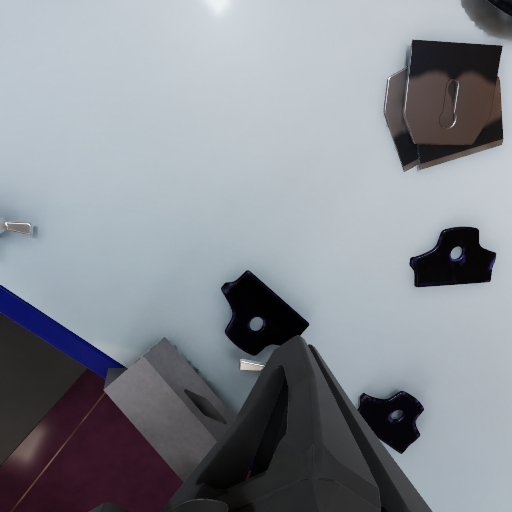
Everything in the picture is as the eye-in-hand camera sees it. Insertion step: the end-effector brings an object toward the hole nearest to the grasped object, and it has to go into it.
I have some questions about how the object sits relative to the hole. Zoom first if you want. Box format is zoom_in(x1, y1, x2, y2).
zoom_in(150, 340, 300, 490)
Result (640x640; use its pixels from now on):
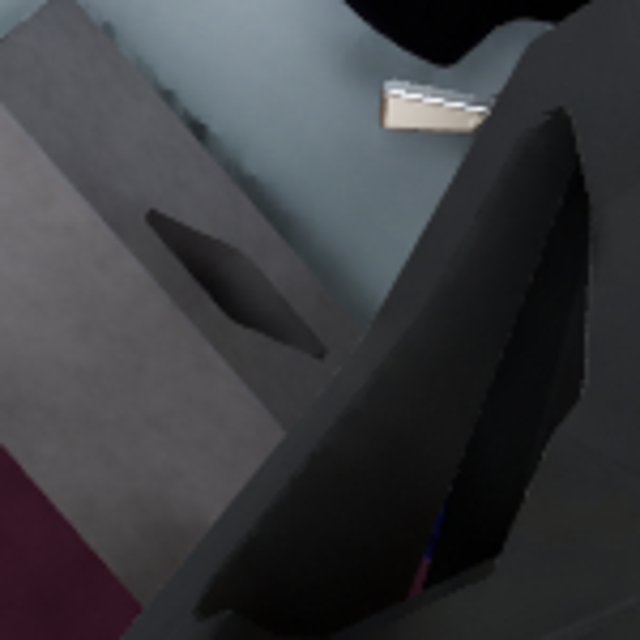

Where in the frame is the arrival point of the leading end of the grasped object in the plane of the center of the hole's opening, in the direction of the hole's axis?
(257, 319)

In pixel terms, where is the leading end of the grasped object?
(451, 179)

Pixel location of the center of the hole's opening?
(237, 285)

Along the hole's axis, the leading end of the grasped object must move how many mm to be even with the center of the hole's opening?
27.6 mm

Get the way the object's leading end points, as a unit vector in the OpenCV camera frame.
[-0.68, 0.59, 0.42]

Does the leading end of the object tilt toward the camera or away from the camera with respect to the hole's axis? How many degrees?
away, 5°

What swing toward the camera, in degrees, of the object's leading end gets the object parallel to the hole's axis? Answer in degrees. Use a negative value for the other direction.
5

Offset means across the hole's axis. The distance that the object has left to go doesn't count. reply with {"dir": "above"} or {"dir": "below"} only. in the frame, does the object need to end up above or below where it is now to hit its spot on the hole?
{"dir": "above"}
